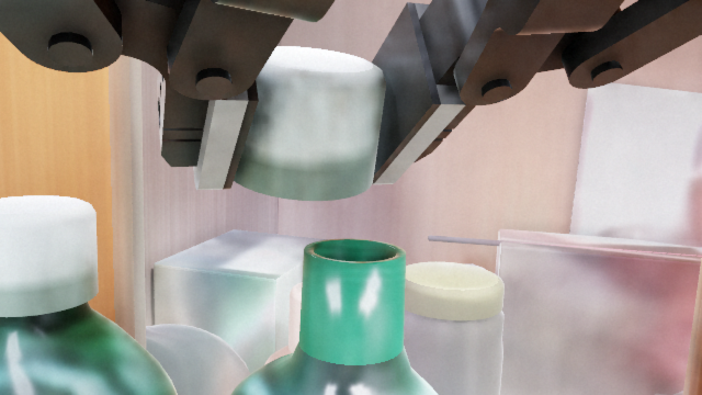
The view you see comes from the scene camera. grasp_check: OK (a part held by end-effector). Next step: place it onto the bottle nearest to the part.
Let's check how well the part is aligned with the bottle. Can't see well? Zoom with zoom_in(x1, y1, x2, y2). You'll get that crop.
zoom_in(90, 30, 410, 350)
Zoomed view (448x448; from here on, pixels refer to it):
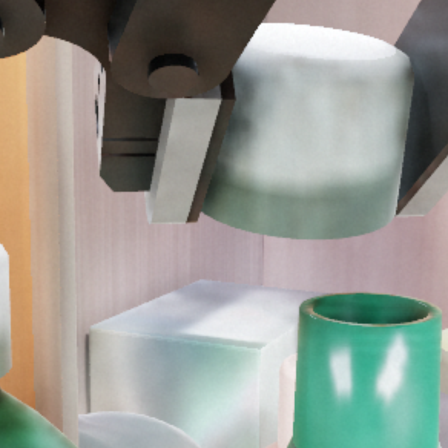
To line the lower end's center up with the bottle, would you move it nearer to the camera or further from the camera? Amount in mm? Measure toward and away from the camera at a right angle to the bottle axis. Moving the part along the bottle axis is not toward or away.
1.2 mm nearer
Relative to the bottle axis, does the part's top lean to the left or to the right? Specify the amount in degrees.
4° right
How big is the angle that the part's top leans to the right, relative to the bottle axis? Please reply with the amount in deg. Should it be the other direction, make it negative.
4
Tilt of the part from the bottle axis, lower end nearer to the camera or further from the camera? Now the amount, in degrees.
13° further
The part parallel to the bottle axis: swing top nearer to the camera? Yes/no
No
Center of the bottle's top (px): (370, 308)
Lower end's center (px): (294, 198)
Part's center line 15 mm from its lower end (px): (302, 102)
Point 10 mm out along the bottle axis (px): (373, 244)
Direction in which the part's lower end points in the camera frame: [-0.12, 0.92, 0.38]
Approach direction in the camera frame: [-0.04, 0.99, 0.16]
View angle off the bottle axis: 76°
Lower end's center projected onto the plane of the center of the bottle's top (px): (291, 304)
